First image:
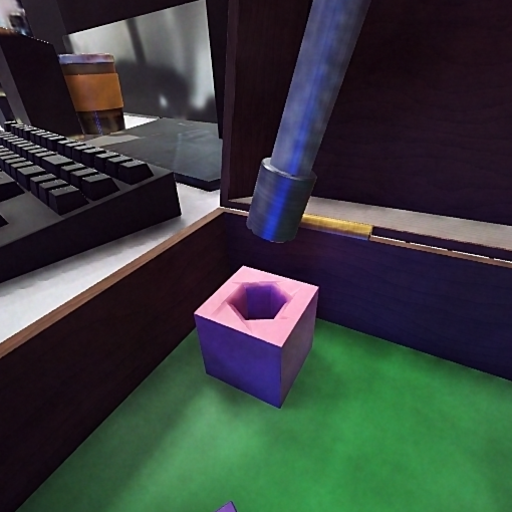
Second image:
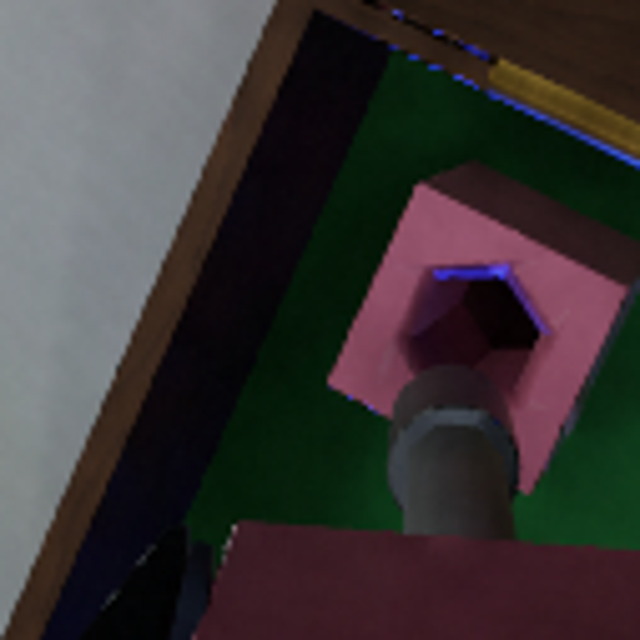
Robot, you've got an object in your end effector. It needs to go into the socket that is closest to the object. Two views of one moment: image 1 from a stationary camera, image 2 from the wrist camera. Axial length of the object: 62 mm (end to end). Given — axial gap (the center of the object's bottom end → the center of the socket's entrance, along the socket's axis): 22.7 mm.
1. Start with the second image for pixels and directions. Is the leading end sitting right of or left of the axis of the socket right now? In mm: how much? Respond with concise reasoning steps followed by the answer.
Leading end at (451, 422), socket at (473, 338)
Gap along the axis ≈ 22.7 mm
Pushed straight in, it lands at (504, 365)
Its miss has a component of 30.7 px right
Scale that way ≈ 8.88 px/mm
Offset = 30.7 / 8.88 = 3.5 mm
Answer: 3.5 mm right
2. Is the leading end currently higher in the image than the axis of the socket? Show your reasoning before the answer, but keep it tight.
Leading end at (451, 422), socket at (473, 338)
Gap along the axis ≈ 22.7 mm
Pushed straight in, it lands at (504, 365)
Its miss has a component of 25.4 px down in the image
Scale that way ≈ 8.98 px/mm
Offset = 25.4 / 8.98 = 2.8 mm
Answer: No
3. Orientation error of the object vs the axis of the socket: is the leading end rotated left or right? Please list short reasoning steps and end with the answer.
Leading end at (451, 422)
30 mm back along its center line: (458, 541)
If it were straight, that would be at (347, 534)
The difference has a component of 106.9 px right
At about 13.04 px/mm, that's 106.9 / 13.04 = 8.2 mm
Its back end leans asin(8.2 / 30) = 16° that way, so its leading end points left
Answer: Left
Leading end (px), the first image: (270, 229)
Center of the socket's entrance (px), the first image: (258, 299)
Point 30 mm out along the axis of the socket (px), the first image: (255, 193)
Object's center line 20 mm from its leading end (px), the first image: (299, 135)
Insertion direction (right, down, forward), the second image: [0.26, -0.02, 0.97]
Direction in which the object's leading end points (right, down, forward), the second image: [-0.02, -0.03, 1.00]
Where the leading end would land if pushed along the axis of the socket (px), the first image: (270, 306)
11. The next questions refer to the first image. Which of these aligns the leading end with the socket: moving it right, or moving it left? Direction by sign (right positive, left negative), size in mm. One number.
-3.3
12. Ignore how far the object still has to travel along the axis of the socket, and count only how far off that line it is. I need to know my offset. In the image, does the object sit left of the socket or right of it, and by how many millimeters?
Right of it, 3.3 mm
